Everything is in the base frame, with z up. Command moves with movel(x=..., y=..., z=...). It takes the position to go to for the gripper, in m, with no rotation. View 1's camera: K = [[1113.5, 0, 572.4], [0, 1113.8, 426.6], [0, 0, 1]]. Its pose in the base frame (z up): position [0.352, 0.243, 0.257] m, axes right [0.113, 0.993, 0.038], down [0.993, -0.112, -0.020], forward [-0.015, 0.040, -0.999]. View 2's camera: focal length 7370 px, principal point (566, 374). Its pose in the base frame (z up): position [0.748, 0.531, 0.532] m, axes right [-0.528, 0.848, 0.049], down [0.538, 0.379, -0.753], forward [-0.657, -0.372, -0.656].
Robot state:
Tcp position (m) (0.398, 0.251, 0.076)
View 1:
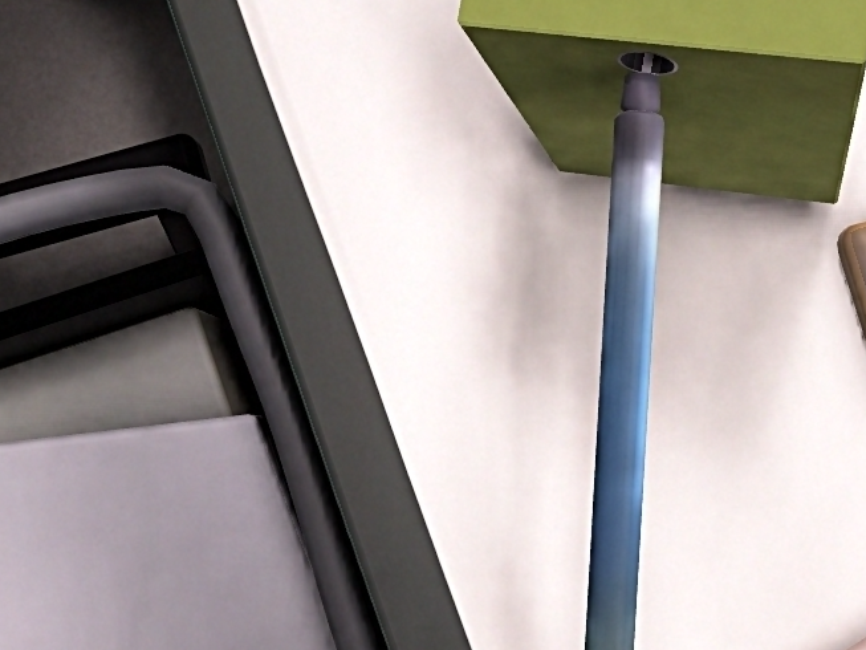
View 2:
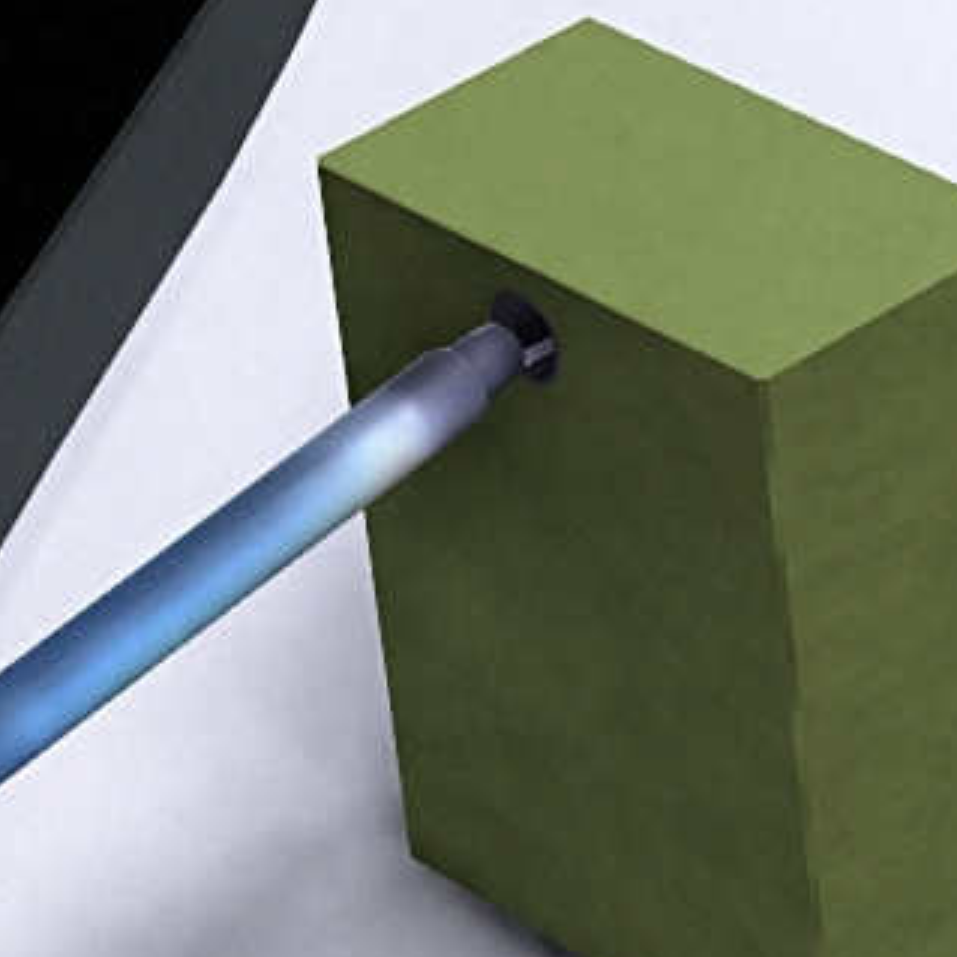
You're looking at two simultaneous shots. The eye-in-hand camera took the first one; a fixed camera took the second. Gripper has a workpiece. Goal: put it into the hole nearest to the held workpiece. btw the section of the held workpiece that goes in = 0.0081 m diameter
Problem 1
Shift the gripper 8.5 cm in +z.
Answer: movel(x=0.398, y=0.251, z=0.161)
